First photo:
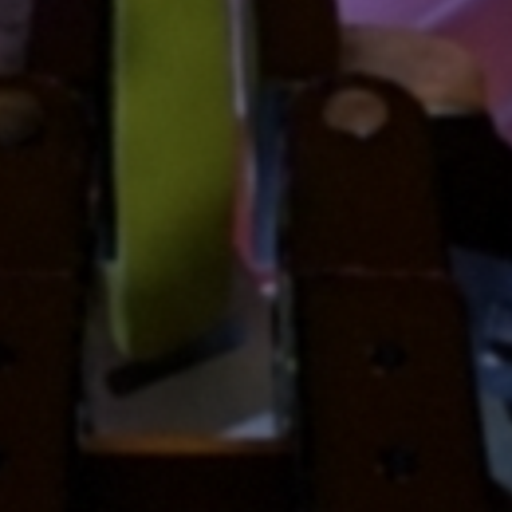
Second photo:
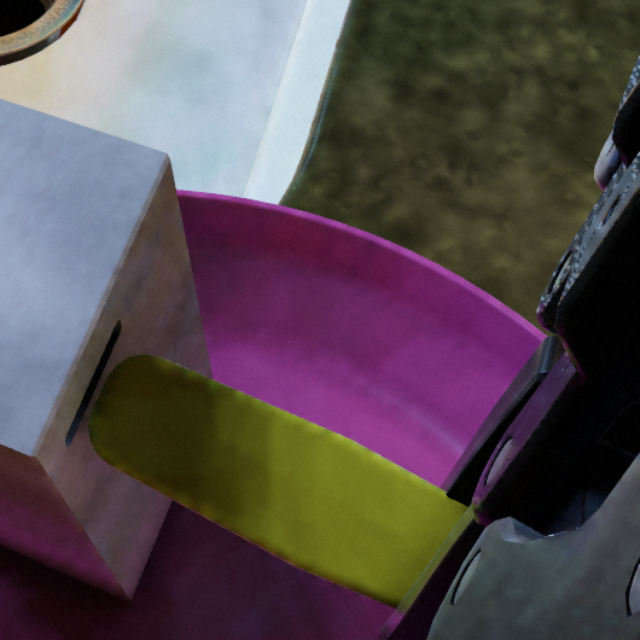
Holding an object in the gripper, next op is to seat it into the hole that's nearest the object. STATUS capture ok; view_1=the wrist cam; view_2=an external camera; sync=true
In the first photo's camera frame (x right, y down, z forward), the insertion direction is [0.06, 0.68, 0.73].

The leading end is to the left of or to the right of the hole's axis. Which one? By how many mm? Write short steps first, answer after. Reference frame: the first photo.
Leading end at (173, 341), hole at (176, 358)
Gap along the axis ≈ 0.8 mm
Pushed straight in, it lands at (173, 345)
Its miss has a component of 1.9 px to the left
Scale that way ≈ 9.16 px/mm
Offset = 1.9 / 9.16 = 0.2 mm
Final answer: left, 0.2 mm
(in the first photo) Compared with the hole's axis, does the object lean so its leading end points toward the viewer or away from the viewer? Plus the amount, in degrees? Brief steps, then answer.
If it were straight, the object would be seen about 34° from end-on
It's seen about 41° from end-on
Its rear end leans 41 - 34 = 7° away from the viewer, so its leading end points toward the viewer
Final answer: toward, 7°
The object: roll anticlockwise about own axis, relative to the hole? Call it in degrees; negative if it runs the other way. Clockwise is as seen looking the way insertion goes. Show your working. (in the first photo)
Across its leading end, its midline runs from (130, 363) to (216, 319)
Matched to the hole, that would run from (126, 358) to (219, 323)
So it's rolled about 8° anticlockwise
Final answer: +8
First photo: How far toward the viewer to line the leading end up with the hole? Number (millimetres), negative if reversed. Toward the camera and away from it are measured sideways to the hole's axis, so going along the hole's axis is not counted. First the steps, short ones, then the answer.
The first photo: leading end at (173, 341), hole at (176, 358)
The second photo: leading end at (99, 393), hole at (93, 382)
Let g be the gap along the axis, d the offset away from the first photo's camera, and s the offset to the right in the first photo
s ≈ -0.2 mm
In the first photo it looks 1.9 mm out along the axis: 0.55 g + 0.83 d = 1.9
In the second photo it looks 1.1 mm out along the axis: 0.97 g + 0.19 d - 0.15 s = 1.1
Solving: g = 0.8 mm, d = 1.8 mm
Final answer: +1.8
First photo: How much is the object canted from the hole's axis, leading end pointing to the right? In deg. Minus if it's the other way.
-1
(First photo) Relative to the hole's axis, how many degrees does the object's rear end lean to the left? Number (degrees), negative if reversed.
-1
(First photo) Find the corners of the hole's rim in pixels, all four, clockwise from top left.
(99, 374), (235, 317), (251, 342), (114, 400)
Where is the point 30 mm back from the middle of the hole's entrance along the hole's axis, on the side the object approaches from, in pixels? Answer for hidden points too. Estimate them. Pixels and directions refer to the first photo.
(169, 189)
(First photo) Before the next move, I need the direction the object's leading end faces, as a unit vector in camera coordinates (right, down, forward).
[0.05, 0.76, 0.64]
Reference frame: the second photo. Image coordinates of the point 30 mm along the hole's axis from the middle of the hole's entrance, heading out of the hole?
(333, 476)
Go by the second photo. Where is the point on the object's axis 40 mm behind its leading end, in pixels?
(412, 548)
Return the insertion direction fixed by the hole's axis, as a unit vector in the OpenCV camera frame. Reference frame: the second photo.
[-0.89, -0.31, 0.33]
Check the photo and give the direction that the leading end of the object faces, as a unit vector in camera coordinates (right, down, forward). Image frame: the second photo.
[-0.88, -0.40, 0.26]
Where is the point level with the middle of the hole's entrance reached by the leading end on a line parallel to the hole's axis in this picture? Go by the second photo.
(94, 390)
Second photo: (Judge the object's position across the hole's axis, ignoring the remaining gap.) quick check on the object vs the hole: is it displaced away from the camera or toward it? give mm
away from the camera, 1.5 mm
